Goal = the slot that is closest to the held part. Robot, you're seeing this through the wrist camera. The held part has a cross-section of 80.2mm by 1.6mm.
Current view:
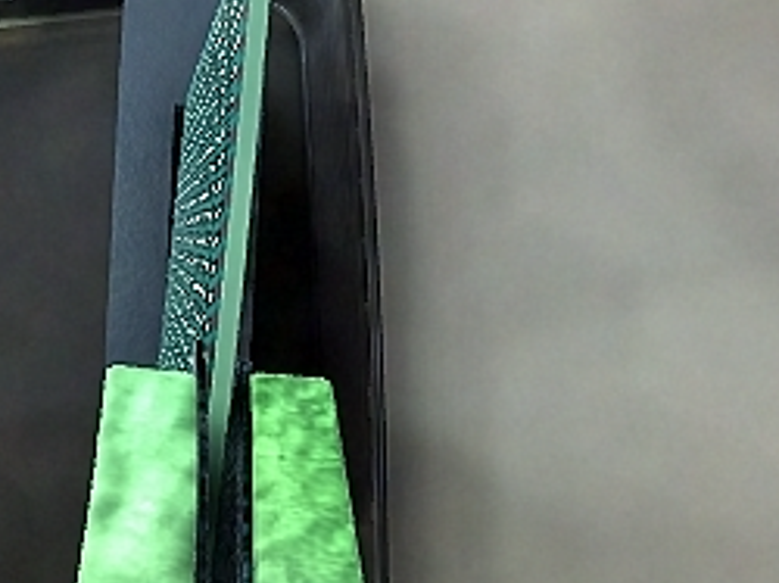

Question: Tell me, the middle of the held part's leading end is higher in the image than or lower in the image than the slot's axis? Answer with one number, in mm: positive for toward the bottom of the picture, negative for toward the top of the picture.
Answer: -2.6
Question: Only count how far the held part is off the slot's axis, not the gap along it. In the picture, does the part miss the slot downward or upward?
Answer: It misses upward in the picture.
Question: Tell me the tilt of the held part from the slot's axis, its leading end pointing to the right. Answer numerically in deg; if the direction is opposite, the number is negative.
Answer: 1
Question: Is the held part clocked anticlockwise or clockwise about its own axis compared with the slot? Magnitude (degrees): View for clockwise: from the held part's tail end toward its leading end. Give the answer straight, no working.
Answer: Clockwise, 3°
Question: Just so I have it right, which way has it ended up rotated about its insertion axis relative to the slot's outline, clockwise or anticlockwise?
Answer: Clockwise
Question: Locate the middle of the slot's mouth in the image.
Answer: [176, 307]
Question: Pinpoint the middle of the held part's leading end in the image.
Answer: [169, 295]
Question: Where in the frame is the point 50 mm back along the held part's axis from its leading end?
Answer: [181, 315]
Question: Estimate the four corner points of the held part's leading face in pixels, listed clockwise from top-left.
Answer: [186, 98], [194, 99], [152, 487], [145, 487]
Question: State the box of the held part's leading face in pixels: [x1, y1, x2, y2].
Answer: [145, 98, 194, 487]
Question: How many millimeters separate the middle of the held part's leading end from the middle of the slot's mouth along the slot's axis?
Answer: Unclear when looking along the axis: roughly 0 to 7 mm. A side view would settle it.
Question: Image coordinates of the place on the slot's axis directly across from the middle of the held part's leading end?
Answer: [176, 308]
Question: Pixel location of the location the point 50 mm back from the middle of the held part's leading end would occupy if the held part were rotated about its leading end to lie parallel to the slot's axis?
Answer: [186, 311]
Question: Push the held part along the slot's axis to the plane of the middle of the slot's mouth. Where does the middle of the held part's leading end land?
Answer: [169, 295]
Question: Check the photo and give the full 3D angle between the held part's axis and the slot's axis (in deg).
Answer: 1°
